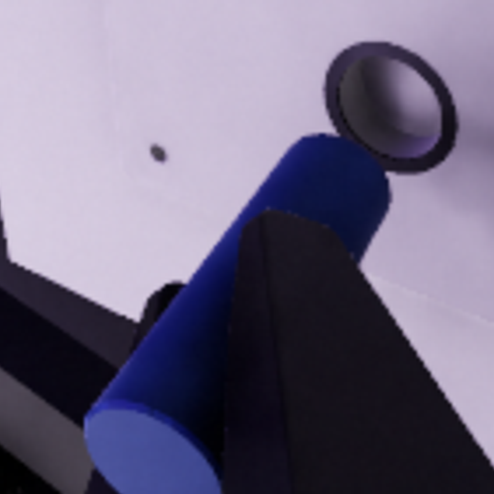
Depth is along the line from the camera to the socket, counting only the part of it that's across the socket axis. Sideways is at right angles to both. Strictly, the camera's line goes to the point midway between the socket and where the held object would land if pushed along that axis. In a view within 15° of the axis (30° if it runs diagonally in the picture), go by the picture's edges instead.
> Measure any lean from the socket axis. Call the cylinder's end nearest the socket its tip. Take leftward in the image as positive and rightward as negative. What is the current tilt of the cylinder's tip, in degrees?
7.5°
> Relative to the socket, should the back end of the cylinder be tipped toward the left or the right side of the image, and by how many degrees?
Toward the left side, 7.5 degrees
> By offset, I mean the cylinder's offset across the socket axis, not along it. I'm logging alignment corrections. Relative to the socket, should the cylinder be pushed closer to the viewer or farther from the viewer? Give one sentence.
It should be pushed closer to the viewer.
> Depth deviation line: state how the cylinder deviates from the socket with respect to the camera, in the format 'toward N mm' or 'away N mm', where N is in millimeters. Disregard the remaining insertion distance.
away 3 mm
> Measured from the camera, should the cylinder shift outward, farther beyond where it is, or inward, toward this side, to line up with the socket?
Inward
